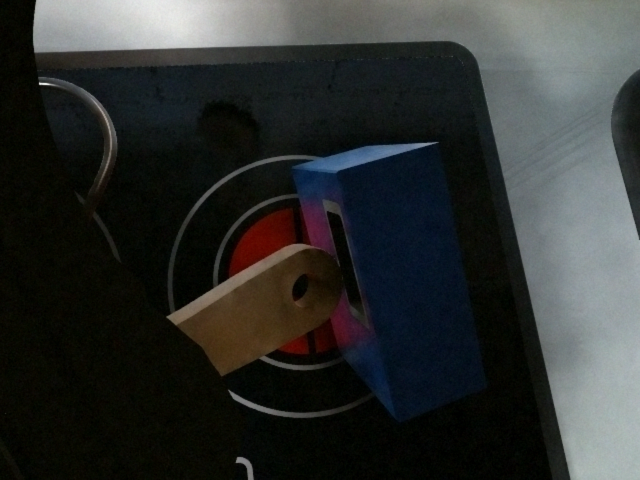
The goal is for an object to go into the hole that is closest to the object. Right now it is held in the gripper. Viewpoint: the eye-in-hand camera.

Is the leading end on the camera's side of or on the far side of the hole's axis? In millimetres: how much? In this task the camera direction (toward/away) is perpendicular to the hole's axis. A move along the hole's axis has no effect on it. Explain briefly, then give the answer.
Leading end at (334, 269), hole at (345, 262)
Gap along the axis ≈ 2.7 mm
Pushed straight in, it lands at (343, 266)
Its miss has a component of 2.4 px away from the camera
Scale that way ≈ 0.95 px/mm
Offset = 2.4 / 0.95 = 2.5 mm
Answer: 2.5 mm to the far side
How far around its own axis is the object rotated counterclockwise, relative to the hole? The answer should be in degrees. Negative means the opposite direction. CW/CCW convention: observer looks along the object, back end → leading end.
-6
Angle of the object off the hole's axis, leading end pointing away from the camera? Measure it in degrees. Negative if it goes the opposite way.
+16
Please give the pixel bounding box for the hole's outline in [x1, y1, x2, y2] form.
[325, 210, 365, 317]
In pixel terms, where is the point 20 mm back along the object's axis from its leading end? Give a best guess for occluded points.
(269, 304)
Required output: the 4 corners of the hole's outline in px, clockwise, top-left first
(325, 210), (340, 215), (365, 317), (349, 304)
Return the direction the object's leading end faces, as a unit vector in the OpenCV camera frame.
[0.78, -0.40, 0.48]
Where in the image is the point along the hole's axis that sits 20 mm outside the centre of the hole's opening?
(269, 287)
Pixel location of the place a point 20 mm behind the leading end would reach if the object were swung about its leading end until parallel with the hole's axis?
(258, 293)
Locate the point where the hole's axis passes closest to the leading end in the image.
(335, 266)
